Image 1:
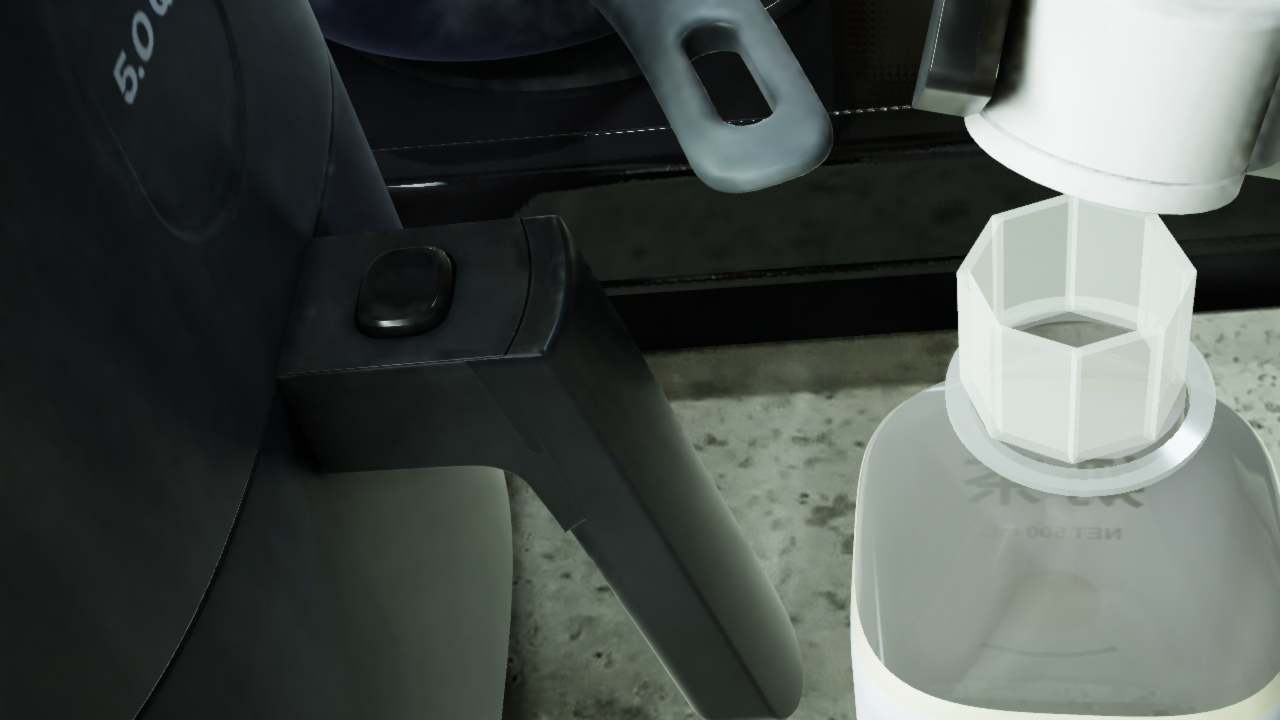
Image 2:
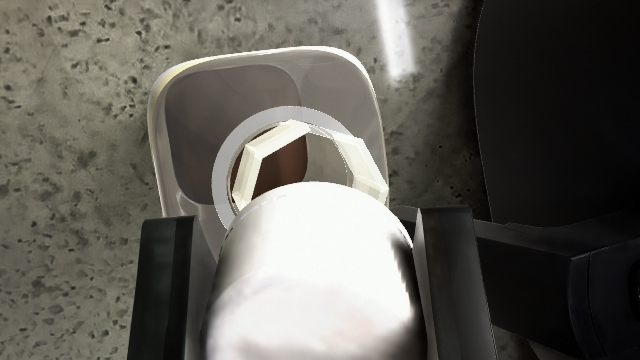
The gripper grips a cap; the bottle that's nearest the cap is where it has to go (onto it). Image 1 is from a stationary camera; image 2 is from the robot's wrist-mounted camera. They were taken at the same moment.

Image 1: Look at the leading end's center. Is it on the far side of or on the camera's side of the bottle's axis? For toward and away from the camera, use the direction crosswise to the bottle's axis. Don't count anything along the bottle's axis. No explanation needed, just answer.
far side
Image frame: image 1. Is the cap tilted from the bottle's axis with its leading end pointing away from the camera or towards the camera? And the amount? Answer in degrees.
towards, 18°
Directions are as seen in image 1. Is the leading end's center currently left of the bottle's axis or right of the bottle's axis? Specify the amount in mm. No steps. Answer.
right, 2 mm
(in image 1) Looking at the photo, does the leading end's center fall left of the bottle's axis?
no
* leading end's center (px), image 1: (1099, 152)
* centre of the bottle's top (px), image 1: (1074, 270)
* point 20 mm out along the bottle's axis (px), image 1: (1077, 136)
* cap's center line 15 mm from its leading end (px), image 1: (1138, 28)
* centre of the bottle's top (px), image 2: (316, 199)
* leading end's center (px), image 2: (318, 266)
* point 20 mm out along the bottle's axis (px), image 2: (344, 221)
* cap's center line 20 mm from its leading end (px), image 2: (314, 349)
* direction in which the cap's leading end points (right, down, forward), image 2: [0.02, -0.44, 0.90]
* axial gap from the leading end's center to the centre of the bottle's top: 10 mm
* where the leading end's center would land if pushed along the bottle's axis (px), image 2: (306, 252)
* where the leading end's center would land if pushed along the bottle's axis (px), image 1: (1097, 215)
